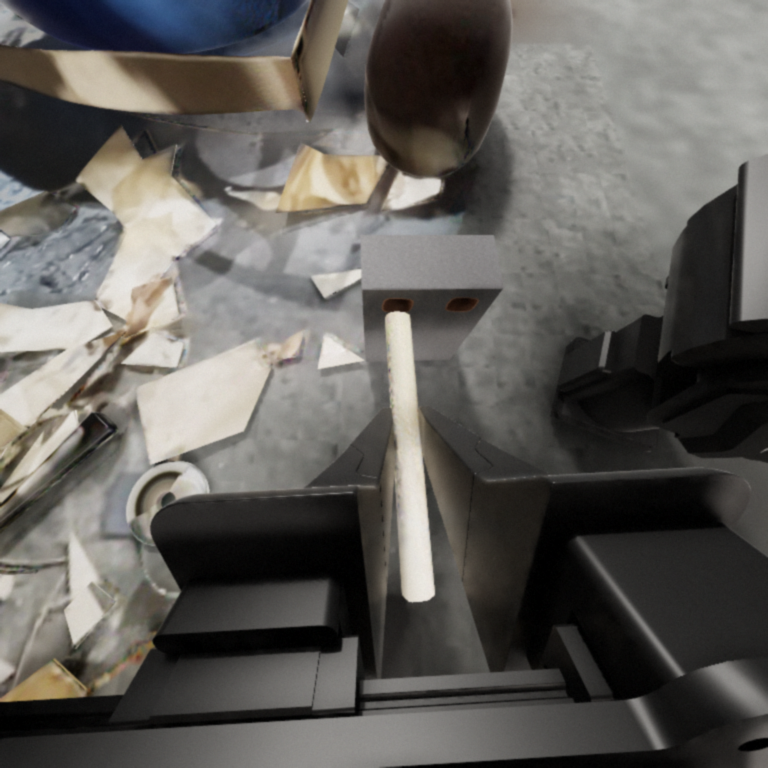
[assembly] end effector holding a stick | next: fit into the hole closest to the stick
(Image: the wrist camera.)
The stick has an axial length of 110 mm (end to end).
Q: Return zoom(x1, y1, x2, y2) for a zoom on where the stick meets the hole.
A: zoom(340, 220, 520, 400)
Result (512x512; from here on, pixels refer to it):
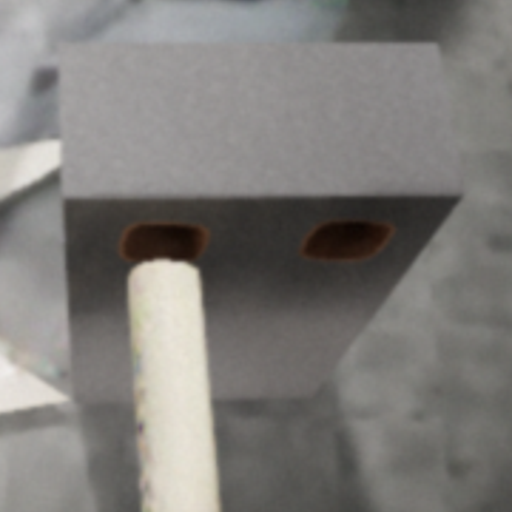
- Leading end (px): (162, 271)
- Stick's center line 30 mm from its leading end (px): (175, 448)

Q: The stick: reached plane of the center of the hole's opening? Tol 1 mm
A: No
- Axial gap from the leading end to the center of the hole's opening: 9 mm
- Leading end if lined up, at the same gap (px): (166, 292)
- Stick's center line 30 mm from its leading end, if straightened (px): (173, 448)

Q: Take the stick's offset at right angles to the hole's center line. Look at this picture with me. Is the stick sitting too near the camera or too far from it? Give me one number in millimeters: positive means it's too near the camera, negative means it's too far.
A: +7 mm

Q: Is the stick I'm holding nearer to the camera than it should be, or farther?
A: It's nearer than it should be.

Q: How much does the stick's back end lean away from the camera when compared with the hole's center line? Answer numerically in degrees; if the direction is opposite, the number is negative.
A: 0

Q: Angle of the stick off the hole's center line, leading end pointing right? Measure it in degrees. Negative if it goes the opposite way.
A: -1
